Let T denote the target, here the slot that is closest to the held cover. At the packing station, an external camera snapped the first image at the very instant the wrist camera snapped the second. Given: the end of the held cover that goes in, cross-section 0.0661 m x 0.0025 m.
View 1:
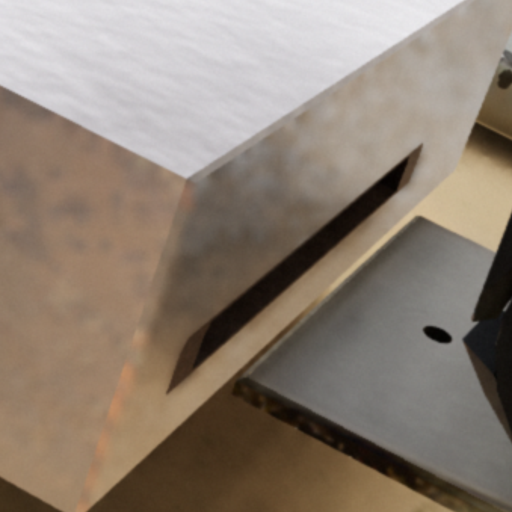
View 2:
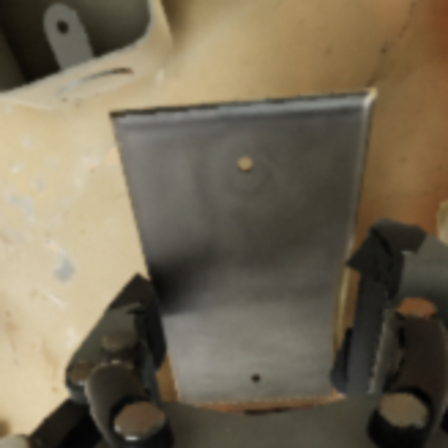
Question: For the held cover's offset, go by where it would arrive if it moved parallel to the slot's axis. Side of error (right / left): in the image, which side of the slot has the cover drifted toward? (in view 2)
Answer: Left
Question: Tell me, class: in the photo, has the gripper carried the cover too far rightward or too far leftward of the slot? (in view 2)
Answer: It has carried it too far leftward.
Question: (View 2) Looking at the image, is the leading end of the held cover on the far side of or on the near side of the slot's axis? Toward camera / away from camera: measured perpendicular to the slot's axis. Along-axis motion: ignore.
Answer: Far side
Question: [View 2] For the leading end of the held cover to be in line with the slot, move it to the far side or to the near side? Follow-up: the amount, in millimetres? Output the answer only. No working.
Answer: 5.4 mm to the near side
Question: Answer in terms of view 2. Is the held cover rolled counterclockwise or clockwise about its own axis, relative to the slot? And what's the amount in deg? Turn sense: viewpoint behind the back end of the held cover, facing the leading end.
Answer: 1 deg clockwise
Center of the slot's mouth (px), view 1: (315, 248)
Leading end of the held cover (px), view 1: (334, 290)
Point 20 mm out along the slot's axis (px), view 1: (455, 318)
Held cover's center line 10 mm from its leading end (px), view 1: (402, 325)
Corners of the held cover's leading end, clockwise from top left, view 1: (235, 374), (417, 211), (411, 226), (229, 392)
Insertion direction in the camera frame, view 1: [-0.87, -0.43, 0.22]
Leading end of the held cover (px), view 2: (256, 400)
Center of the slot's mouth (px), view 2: (263, 415)
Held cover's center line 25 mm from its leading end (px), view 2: (254, 357)
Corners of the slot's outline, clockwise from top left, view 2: (183, 415), (341, 404), (344, 414), (182, 426)
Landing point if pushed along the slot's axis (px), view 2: (256, 406)
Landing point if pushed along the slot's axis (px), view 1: (309, 277)
